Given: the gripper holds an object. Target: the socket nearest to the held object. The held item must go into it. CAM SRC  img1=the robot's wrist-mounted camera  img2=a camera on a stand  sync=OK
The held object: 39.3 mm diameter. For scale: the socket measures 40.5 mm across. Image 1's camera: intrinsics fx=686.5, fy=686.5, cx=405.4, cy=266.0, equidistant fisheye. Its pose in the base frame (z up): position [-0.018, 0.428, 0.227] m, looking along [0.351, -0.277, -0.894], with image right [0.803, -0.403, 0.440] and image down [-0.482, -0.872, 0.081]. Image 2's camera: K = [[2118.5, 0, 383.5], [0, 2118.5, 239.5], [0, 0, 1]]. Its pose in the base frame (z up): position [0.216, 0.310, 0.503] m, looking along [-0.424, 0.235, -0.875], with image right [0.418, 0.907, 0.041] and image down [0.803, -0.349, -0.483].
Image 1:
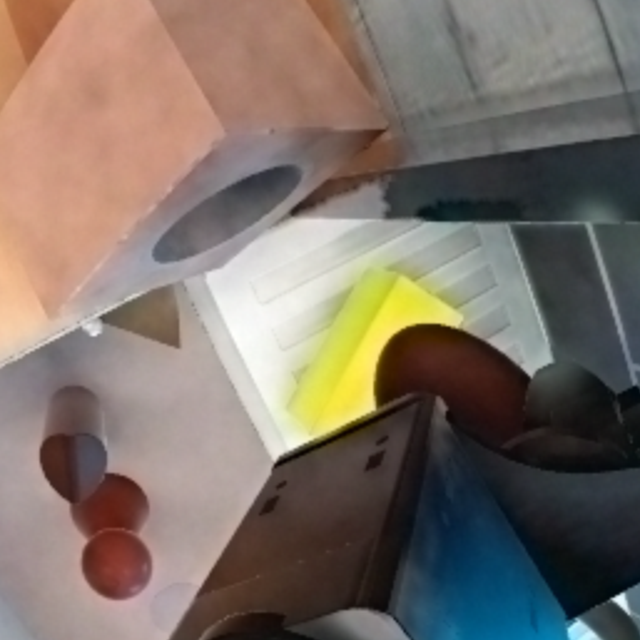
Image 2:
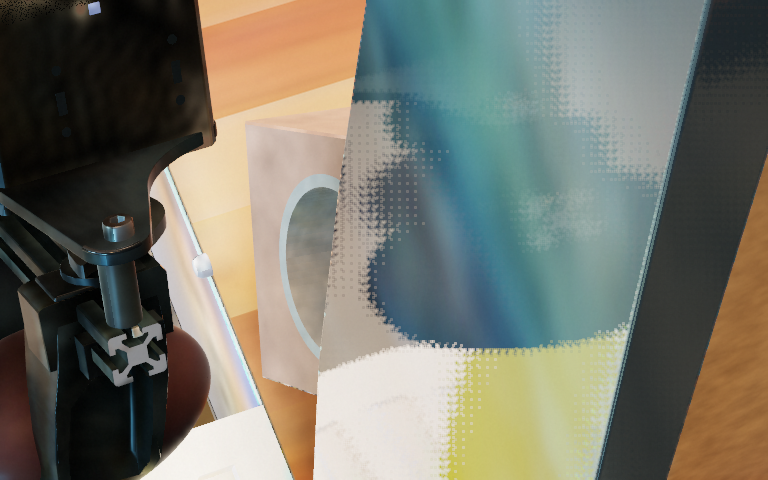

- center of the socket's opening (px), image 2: (331, 273)
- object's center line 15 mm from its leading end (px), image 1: (434, 384)
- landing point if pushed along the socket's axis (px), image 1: (296, 173)

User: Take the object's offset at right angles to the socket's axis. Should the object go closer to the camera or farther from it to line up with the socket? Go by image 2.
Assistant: Farther

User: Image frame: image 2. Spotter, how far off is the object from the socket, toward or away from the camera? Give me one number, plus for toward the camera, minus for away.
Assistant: +13 mm
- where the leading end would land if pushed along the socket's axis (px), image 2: (371, 324)
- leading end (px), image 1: (396, 332)

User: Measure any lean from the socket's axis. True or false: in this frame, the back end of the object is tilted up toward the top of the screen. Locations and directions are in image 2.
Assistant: False

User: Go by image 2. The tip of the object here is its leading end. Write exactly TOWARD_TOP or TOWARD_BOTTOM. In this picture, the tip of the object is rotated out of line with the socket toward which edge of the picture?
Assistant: TOWARD_TOP
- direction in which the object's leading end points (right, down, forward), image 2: [0.82, -0.32, 0.47]
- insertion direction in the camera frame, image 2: [0.83, -0.15, 0.54]
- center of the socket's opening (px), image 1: (228, 215)
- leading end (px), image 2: (203, 358)

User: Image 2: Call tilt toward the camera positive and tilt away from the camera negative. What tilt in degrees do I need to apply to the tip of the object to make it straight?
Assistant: -4.6°

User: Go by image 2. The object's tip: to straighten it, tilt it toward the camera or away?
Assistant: Away, by 4.6°.

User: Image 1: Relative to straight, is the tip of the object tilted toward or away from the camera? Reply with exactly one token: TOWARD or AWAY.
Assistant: TOWARD

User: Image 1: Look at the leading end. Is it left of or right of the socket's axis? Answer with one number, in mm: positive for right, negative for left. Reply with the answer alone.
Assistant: 19
